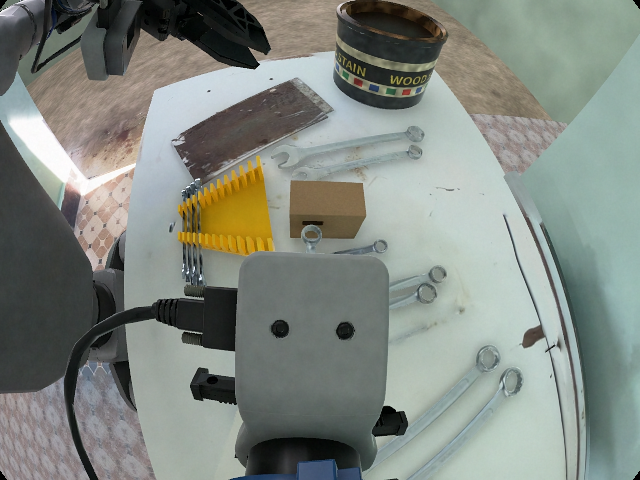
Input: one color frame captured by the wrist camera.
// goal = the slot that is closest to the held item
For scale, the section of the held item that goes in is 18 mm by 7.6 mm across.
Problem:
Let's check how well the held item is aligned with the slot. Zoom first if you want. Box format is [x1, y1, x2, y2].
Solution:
[280, 190, 380, 290]
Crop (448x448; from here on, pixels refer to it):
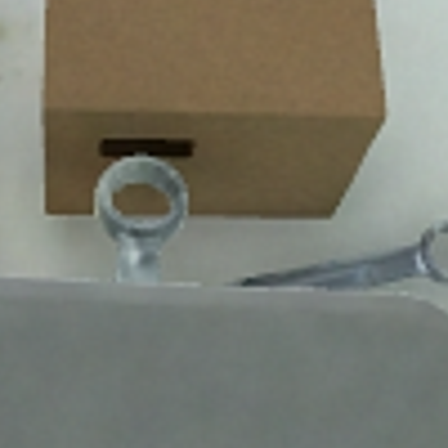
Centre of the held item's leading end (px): (142,163)
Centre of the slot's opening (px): (146,148)
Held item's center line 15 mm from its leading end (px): (139,228)
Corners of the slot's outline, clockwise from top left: (98,138), (196,140), (192,158), (97,157)
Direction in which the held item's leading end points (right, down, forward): [0.03, -0.86, 0.51]
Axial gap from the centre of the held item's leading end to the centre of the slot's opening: 3.1 mm
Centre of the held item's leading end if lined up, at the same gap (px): (146,162)
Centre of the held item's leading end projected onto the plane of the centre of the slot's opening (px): (142,149)
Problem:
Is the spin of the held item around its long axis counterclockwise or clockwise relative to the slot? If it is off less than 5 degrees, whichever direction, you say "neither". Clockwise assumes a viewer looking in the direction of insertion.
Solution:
neither
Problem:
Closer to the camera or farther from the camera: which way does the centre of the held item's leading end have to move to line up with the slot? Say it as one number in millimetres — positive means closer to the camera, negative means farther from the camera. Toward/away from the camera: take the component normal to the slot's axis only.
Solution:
0.1
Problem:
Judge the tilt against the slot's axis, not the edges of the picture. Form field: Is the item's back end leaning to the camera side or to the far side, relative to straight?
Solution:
The back end leans 8° to the camera side.
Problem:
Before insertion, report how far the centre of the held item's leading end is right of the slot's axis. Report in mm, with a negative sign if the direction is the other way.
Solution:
-0.7
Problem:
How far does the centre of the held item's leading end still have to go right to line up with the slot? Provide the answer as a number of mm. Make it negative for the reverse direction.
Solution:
0.7
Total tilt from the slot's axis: 9 degrees
